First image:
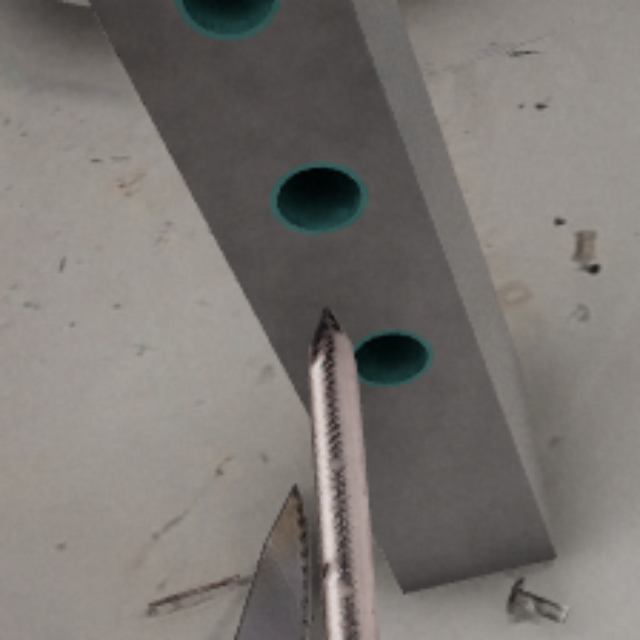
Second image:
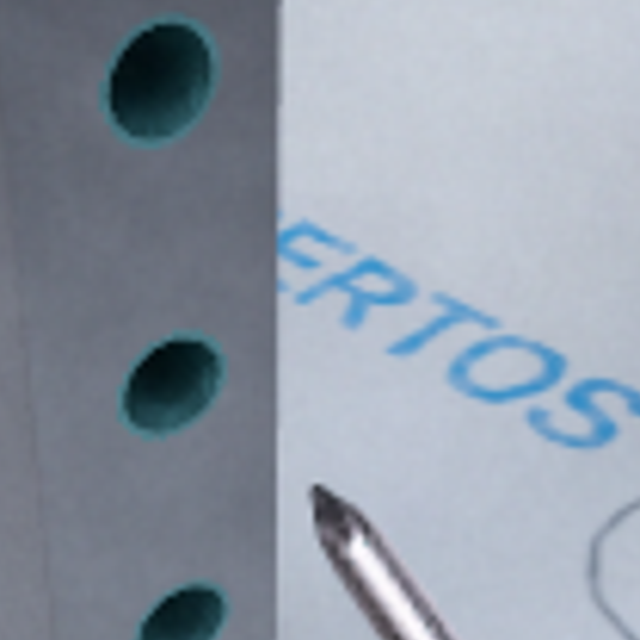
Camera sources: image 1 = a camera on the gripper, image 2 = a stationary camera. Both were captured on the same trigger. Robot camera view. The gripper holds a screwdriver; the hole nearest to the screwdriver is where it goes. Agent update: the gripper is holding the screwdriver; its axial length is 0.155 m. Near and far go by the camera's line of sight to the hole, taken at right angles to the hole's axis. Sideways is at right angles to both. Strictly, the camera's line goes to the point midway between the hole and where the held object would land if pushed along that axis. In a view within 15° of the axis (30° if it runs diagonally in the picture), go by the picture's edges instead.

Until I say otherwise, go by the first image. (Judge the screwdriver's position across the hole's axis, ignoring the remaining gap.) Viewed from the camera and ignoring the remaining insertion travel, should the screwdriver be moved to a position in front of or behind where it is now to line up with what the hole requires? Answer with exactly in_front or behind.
behind
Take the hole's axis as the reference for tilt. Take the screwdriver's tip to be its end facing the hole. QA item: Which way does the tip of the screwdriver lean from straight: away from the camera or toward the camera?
The tip leans 13.3° toward the camera.
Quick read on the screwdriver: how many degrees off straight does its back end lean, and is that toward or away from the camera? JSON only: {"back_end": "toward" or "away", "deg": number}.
{"back_end": "away", "deg": 13.3}
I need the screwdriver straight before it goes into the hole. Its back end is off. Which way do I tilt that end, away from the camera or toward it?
Toward the camera.
